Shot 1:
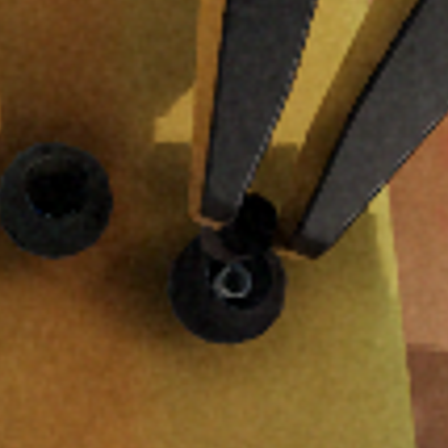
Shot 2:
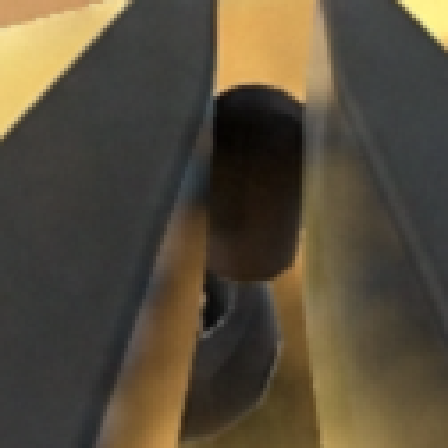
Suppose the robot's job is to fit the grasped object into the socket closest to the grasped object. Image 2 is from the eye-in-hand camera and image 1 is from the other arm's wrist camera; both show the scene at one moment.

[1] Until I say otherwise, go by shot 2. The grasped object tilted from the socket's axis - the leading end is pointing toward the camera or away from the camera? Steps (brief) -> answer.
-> Leading end at [245, 248]
10 mm back along its center line: [254, 146]
If it were straight, that would be at [253, 166]
The difference has a component of 21.7 px away from the camera
At about 11.82 px/mm, that's 21.7 / 11.82 = 1.8 mm
Its rear end leans asin(1.8 / 10) = 10° that way, so its leading end points toward the camera
=> toward
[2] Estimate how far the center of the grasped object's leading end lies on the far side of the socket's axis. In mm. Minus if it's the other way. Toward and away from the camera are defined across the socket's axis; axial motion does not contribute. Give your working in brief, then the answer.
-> Shot 2: leading end at [245, 248], socket at [174, 288]
Shot 1: leading end at [227, 233], socket at [239, 276]
Let g be the gap along the axis, d the offset away from shot 2's camera, and s the offset to the right in shot 2
s ≈ 5.2 mm
In shot 2 it looks 3.0 mm out along the axis: 0.52 g + 0.85 d - 0.04 s = 3.0
In shot 1 it looks 2.2 mm out along the axis: 0.34 g - 0.8 d - 0.5 s = 2.2
Solving: g = 9.4 mm, d = -2.0 mm
=> -2.0
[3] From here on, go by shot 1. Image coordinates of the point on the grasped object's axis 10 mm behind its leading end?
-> [243, 226]
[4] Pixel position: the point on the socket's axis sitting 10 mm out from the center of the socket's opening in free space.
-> [260, 261]
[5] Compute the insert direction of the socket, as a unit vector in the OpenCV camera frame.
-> [-0.05, 0.17, 0.98]
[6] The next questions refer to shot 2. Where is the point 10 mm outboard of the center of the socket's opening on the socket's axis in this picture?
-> [175, 216]
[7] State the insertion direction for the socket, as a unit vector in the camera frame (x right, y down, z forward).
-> [0.01, 0.63, 0.78]
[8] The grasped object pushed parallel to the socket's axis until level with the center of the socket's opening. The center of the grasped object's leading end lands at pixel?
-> [239, 314]
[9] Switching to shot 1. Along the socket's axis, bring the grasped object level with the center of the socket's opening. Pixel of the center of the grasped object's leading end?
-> [210, 250]
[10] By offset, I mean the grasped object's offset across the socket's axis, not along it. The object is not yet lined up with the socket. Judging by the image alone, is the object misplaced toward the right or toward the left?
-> Toward the left
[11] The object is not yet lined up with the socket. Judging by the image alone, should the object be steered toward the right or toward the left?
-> Toward the right
